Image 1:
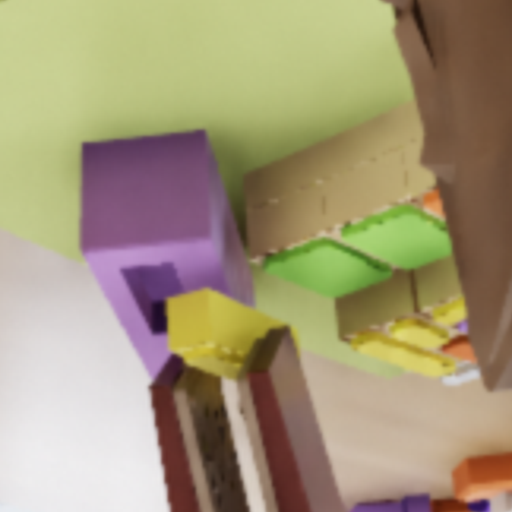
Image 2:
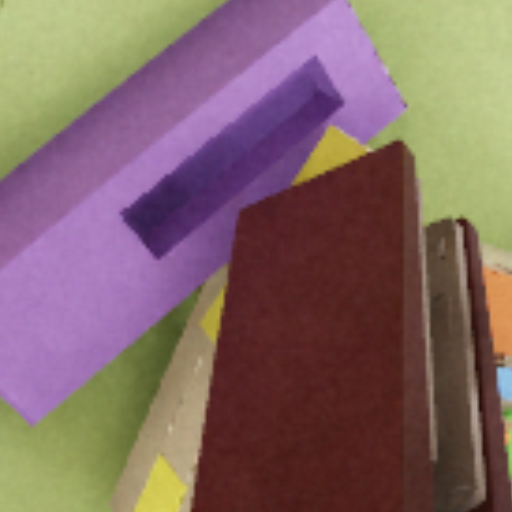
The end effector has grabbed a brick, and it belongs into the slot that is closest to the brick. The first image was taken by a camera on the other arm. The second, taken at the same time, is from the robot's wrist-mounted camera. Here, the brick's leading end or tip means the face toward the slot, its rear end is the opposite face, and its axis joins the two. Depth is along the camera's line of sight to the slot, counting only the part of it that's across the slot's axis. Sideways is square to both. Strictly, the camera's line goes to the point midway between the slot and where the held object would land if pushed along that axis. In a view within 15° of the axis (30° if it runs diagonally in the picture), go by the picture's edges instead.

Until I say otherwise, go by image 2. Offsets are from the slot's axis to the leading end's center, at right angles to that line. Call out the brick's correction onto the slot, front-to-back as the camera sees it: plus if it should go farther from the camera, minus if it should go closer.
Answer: -11.4 mm
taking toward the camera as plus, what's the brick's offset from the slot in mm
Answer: -11.4 mm
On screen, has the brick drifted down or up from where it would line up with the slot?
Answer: Down
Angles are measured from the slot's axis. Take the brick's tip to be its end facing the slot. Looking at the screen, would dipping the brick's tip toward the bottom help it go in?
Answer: Yes
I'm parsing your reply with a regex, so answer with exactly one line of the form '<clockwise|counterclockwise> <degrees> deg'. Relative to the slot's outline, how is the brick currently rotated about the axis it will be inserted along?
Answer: counterclockwise 22 deg
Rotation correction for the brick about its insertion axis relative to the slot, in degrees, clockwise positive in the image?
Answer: +22
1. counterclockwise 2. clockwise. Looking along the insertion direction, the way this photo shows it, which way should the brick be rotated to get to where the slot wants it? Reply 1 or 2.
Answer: 2
